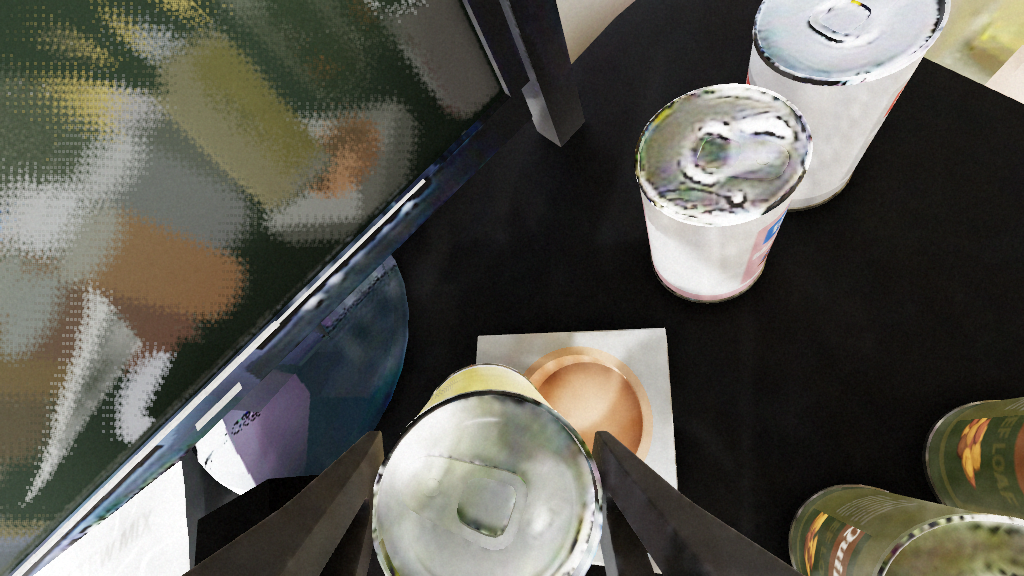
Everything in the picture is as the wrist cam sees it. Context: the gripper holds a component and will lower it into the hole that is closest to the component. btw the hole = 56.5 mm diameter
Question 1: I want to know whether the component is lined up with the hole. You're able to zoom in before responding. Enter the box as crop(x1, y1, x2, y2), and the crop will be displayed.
crop(180, 16, 740, 576)
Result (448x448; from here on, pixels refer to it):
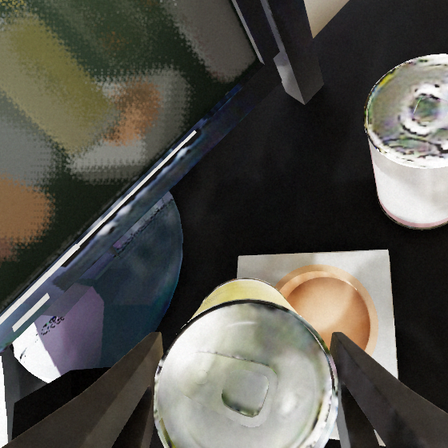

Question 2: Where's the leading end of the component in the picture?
[245, 327]

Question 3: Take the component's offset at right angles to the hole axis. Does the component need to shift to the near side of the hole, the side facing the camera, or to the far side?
near

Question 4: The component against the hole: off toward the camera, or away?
away

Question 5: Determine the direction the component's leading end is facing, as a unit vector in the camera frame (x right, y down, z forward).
[-0.06, 0.10, 0.99]

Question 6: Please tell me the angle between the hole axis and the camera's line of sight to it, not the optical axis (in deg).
13°

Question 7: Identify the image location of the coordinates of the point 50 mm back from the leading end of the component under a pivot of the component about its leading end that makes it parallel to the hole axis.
[196, 322]

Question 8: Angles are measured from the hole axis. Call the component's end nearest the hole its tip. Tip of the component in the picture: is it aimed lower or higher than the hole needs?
higher

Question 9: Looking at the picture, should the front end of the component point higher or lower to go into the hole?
lower

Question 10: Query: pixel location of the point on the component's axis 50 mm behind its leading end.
[246, 355]

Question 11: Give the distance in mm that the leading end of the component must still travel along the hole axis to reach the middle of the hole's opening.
Hard to tell from nearly end-on: about 13 to 35 mm. A side view would help.

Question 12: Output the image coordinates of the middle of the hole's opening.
[317, 322]

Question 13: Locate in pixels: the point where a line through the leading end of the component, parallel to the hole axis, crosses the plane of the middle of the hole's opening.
[258, 329]

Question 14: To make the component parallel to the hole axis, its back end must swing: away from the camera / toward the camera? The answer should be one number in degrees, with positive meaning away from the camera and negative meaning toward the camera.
26

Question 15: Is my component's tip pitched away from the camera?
Yes.
